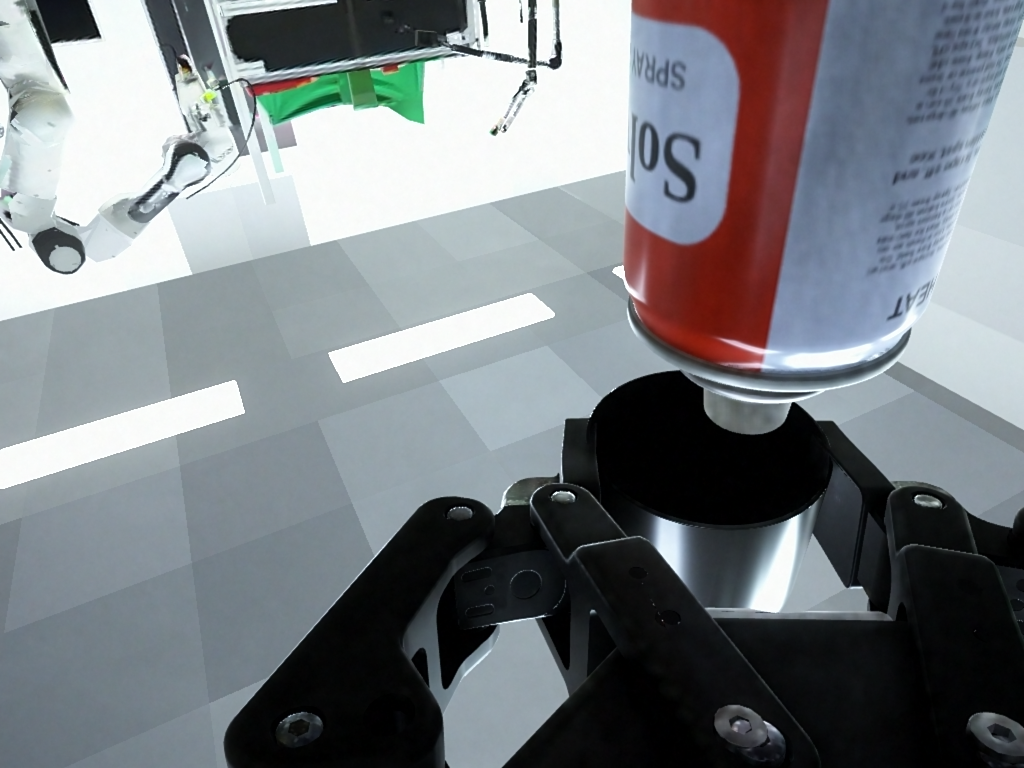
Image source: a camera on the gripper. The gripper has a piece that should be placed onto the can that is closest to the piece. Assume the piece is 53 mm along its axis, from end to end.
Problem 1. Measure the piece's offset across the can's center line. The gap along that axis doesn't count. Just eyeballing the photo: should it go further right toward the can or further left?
It should go further right.
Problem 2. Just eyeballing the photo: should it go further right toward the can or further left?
It should go further right.
